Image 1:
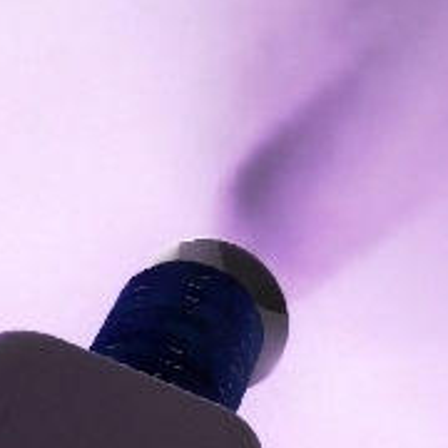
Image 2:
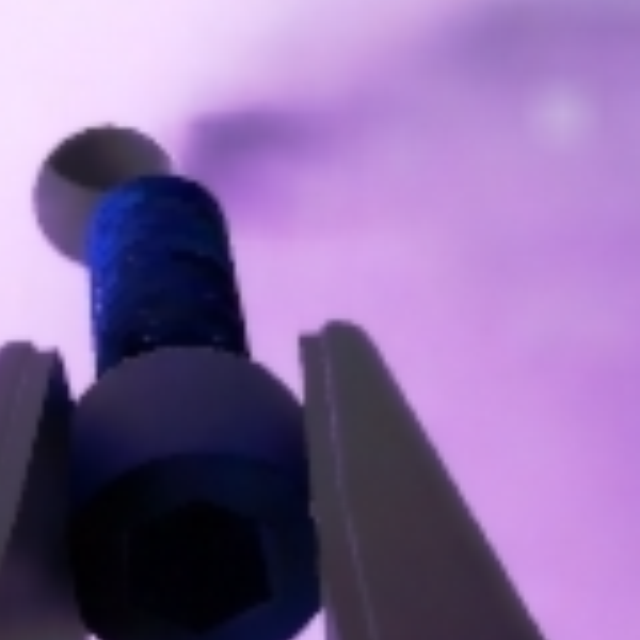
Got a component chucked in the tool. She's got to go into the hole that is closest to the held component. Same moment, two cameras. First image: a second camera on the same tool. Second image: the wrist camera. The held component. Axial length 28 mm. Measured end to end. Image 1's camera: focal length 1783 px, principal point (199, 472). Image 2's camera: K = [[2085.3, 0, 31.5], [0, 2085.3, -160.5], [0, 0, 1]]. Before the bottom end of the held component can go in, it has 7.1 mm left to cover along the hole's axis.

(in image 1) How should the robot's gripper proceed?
Swing the component's rear end 8° left and 7° up in the image, pivoting on its leading end. Shift the component 1.4 mm left and 2.1 mm down in the image. Then guide it straight in.
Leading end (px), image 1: (189, 326)
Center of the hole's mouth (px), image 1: (211, 317)
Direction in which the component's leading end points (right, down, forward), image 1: [0.21, -0.52, 0.82]
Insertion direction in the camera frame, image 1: [0.35, -0.40, 0.85]
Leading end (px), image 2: (155, 230)
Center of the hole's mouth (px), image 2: (109, 198)
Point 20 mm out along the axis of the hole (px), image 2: (120, 335)
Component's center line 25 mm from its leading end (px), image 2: (193, 524)
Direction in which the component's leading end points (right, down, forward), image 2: [-0.01, -0.36, 0.93]
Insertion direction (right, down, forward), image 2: [0.01, -0.18, 0.98]
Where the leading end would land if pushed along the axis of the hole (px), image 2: (150, 187)
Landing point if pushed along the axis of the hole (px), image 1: (234, 284)
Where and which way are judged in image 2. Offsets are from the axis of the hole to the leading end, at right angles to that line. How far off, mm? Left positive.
-2.5 mm
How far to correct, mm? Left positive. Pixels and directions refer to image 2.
2.5 mm
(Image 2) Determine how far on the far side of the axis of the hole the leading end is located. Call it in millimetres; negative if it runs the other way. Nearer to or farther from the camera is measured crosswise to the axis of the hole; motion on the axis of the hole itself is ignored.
-0.4
